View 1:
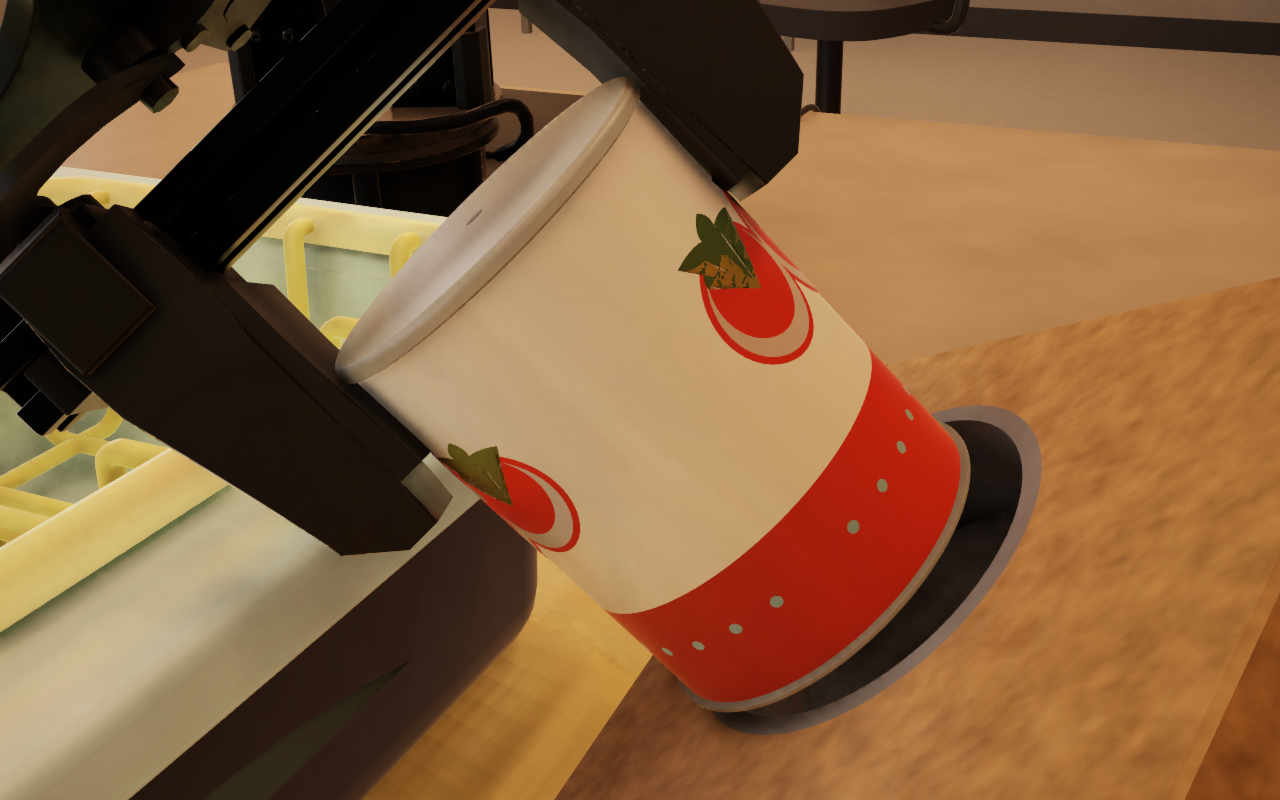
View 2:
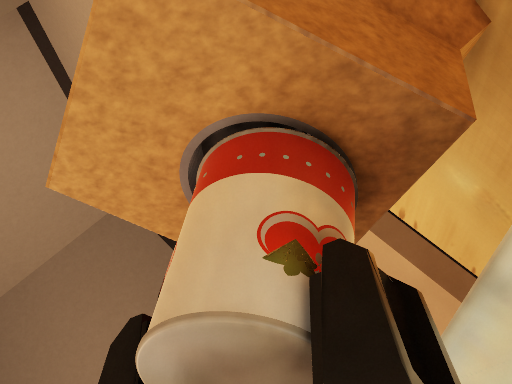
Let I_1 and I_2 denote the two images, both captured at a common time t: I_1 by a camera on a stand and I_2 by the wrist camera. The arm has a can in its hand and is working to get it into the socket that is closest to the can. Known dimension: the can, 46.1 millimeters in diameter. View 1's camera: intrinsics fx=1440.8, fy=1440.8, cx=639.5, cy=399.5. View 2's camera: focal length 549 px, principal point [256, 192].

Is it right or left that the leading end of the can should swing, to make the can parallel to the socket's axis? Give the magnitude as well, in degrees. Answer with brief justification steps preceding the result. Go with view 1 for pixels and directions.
Leading end at [817, 559]
50 mm back along its center line: [534, 276]
If it were straight, that would be at [537, 273]
The difference has a component of 4.5 px left
At about 8.82 px/mm, that's 4.5 / 8.82 = 0.5 mm
Its tail end leans asin(0.5 / 50) = 1° that way, so its leading end points right
So: left, 1°
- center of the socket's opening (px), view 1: [860, 560]
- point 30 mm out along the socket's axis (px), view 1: [701, 395]
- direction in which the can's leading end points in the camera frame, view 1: [0.68, 0.67, 0.29]
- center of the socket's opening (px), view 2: [266, 187]
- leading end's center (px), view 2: [275, 192]
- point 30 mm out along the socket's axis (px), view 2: [250, 266]
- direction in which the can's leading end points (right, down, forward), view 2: [0.14, -0.67, 0.72]
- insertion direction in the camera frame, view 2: [0.15, -0.68, 0.72]
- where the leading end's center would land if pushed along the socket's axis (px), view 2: [277, 183]
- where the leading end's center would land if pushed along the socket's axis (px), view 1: [838, 580]
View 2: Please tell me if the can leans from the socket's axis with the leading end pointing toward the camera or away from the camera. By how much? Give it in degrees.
0°
